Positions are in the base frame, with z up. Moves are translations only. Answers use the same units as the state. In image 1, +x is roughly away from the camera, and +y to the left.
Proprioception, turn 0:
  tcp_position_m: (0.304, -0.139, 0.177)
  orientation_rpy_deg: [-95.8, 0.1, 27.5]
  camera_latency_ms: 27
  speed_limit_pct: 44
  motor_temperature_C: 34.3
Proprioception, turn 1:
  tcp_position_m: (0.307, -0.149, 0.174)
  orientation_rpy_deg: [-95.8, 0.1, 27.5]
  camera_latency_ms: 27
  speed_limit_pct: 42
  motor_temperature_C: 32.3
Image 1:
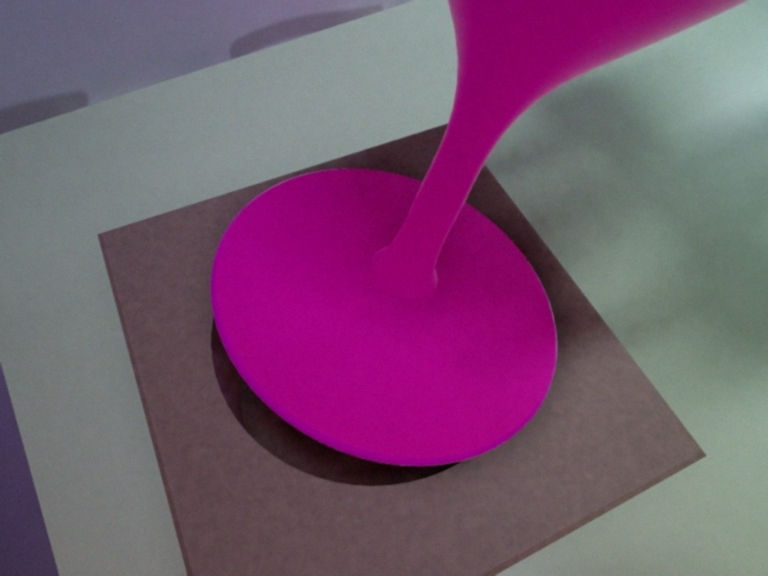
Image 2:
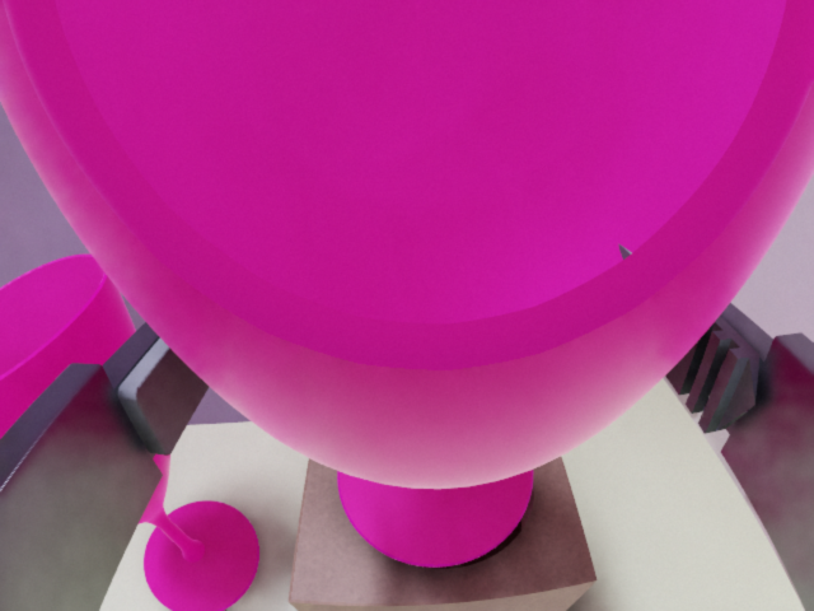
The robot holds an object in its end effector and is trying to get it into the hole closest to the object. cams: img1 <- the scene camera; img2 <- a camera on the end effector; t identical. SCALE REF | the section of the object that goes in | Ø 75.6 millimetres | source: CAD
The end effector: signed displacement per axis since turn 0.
(0.003, -0.010, -0.003)
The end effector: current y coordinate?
-0.149 m
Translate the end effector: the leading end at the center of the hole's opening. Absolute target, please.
(0.308, -0.145, 0.158)
